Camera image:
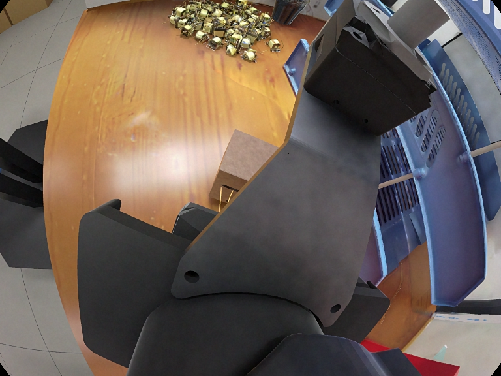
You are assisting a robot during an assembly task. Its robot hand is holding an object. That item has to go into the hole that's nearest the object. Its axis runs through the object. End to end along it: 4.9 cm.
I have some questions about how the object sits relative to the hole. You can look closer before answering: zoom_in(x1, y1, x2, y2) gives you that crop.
zoom_in(180, 150, 280, 250)
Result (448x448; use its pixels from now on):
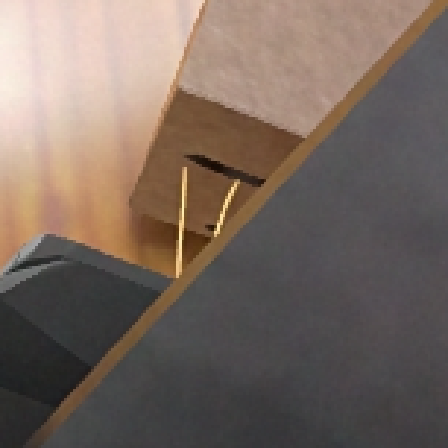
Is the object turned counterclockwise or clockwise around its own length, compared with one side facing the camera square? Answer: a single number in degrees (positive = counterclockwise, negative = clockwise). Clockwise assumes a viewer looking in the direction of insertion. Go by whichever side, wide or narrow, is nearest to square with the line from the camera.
5
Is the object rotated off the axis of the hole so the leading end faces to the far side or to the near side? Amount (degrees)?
far side, 6°
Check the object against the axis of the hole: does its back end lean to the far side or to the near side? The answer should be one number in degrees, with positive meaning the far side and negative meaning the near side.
-6
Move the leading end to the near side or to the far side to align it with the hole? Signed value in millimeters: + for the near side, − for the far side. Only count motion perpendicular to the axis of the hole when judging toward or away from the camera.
-0.4
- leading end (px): (243, 181)
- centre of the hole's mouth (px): (244, 177)
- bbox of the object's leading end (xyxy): [186, 167, 301, 195]
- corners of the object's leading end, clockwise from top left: (186, 167), (301, 192), (301, 195), (186, 169)
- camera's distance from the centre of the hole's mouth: 17.3 cm
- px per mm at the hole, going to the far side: 2.7
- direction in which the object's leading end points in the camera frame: [0.17, -0.78, 0.60]
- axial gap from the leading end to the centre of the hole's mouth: 1.1 mm
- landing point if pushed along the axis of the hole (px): (245, 176)
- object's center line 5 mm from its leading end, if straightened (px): (236, 204)
